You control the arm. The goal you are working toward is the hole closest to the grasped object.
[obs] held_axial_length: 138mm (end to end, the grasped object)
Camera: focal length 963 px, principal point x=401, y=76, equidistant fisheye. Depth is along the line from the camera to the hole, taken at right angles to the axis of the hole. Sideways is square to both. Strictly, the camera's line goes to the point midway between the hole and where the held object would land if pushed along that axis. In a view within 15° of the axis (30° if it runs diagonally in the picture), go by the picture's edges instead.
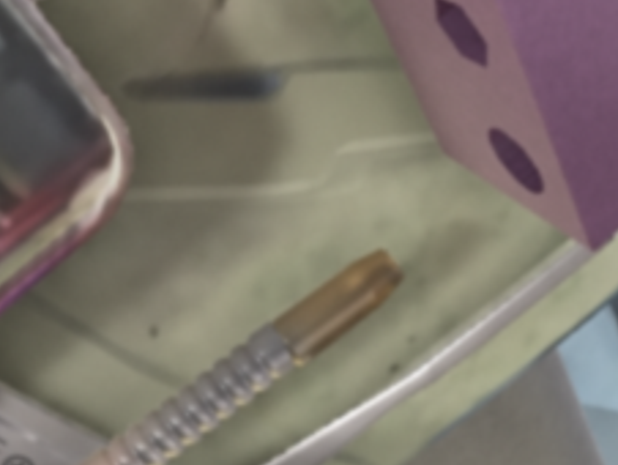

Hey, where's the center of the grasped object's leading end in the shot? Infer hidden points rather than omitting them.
x=394, y=261
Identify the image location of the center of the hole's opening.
x=515, y=161
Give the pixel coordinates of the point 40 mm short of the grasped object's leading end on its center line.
x=179, y=426
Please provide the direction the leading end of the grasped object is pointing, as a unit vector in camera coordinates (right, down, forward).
[0.78, -0.59, 0.22]
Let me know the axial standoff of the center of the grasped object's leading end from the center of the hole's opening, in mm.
22 mm
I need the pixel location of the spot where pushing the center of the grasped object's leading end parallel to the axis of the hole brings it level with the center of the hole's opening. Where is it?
x=507, y=171
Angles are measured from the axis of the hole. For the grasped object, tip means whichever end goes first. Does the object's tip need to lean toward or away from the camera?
It needs to lean away from the camera.
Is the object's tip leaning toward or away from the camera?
It's leaning toward the camera.
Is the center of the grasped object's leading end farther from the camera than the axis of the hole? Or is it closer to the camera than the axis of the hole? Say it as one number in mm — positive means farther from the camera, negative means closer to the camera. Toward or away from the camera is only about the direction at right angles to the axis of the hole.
+6
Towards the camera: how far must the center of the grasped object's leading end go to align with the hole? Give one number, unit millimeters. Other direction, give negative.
+6
